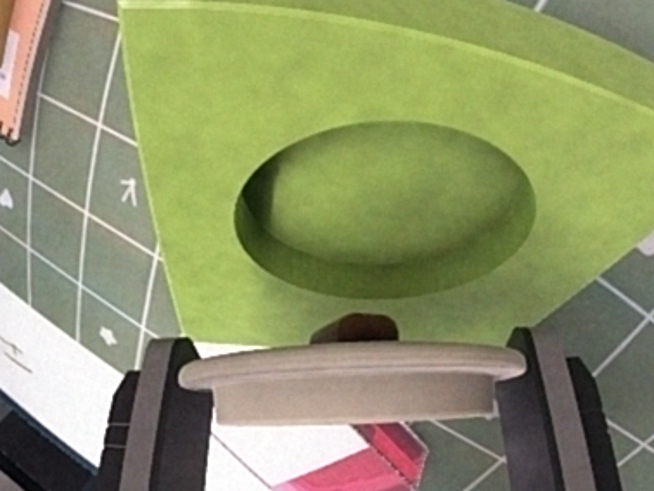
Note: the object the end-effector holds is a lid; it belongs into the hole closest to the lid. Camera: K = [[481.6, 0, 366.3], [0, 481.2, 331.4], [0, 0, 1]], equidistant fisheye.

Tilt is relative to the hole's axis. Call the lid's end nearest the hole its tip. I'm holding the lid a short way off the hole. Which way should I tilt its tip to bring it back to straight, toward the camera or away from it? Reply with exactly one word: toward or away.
away

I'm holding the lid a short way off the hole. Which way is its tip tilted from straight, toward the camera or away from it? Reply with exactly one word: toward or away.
toward

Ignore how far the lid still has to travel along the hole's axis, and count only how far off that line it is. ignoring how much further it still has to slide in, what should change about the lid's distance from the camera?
make it farther

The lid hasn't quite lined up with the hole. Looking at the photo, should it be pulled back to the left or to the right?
It should be pulled back to the right.

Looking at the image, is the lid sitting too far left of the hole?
Yes

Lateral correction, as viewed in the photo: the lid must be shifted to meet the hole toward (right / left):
Right
